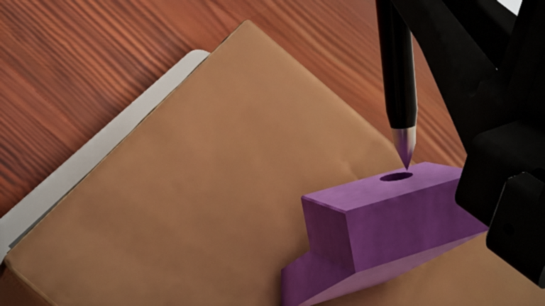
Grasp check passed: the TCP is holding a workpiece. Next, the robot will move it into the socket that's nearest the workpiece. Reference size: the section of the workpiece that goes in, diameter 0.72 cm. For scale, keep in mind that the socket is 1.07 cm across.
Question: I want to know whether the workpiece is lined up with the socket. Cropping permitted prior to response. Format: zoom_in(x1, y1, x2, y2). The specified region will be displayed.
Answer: zoom_in(320, 80, 460, 220)
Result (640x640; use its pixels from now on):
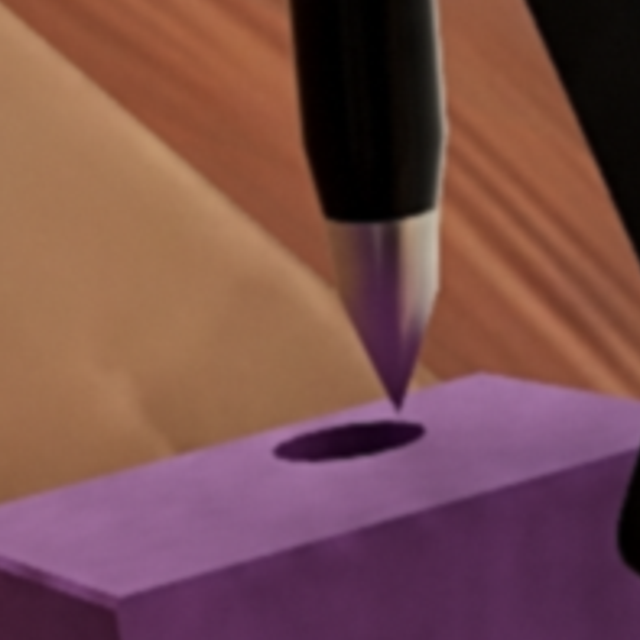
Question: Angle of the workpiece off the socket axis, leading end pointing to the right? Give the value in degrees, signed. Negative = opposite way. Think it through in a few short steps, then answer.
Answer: Leading end at (398, 414)
20 mm back along its center line: (373, 137)
If it were straight, that would be at (354, 135)
The difference has a component of 18.4 px to the right
At about 14.83 px/mm, that's 18.4 / 14.83 = 1.2 mm
Its rear end leans asin(1.2 / 20) = 3° that way, so its leading end points to the left
Answer: -3
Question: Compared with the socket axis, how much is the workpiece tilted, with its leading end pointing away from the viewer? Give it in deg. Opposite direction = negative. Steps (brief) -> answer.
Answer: Leading end at (398, 414)
20 mm back along its center line: (373, 137)
If it were straight, that would be at (354, 135)
The difference has a component of 3.5 px toward the viewer
At about 1.97 px/mm, that's 3.5 / 1.97 = 1.8 mm
Its rear end leans asin(1.8 / 20) = 5° that way, so its leading end points away from the viewer
Answer: 5
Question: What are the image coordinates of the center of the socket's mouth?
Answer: (348, 441)
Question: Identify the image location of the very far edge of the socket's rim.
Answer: (346, 424)
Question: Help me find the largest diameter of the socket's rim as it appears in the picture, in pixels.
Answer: 154
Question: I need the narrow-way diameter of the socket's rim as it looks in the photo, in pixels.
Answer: 34
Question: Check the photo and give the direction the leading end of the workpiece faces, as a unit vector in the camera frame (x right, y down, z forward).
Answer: [0.13, 0.96, 0.26]
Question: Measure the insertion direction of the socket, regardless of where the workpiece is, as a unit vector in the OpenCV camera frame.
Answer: [0.18, 0.97, 0.16]
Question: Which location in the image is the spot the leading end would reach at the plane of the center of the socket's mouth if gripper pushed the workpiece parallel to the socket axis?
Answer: (402, 436)
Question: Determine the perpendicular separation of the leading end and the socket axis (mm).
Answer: 3.8
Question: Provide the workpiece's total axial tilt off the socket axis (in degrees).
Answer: 6
